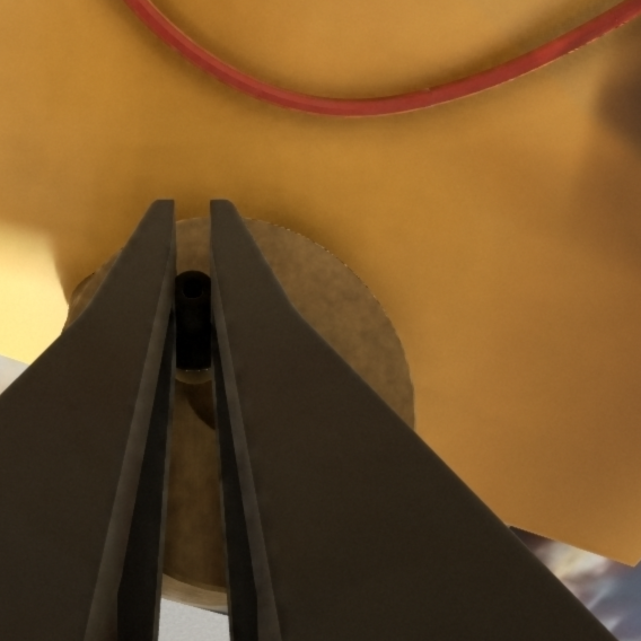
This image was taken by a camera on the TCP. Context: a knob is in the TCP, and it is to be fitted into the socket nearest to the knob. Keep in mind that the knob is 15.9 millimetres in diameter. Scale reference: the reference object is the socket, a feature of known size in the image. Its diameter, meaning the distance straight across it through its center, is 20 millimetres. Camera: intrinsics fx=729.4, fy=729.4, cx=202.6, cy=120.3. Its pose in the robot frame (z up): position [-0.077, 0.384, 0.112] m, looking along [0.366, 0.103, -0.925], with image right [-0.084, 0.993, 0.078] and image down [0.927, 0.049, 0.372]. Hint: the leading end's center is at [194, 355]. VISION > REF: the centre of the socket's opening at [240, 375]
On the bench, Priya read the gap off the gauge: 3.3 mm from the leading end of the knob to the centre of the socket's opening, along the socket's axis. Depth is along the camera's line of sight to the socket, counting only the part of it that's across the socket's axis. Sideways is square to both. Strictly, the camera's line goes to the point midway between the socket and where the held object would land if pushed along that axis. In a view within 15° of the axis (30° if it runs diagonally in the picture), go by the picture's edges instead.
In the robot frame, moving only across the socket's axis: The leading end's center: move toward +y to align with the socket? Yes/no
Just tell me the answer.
yes
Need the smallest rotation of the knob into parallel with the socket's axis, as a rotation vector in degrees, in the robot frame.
[-5, 7, -8]
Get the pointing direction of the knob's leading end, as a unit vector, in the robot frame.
[0.91, 0.11, -0.40]
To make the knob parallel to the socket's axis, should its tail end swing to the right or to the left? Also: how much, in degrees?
12° right
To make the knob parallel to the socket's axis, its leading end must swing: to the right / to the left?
left
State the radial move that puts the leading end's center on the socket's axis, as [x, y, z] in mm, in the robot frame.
[1.4, 8.3, 1.6]
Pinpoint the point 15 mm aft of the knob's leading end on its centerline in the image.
[193, 309]
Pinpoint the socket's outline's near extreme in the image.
[213, 429]
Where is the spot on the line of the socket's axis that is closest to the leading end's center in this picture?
[244, 369]
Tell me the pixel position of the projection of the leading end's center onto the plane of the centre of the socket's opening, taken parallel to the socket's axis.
[191, 361]
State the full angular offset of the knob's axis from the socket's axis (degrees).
12
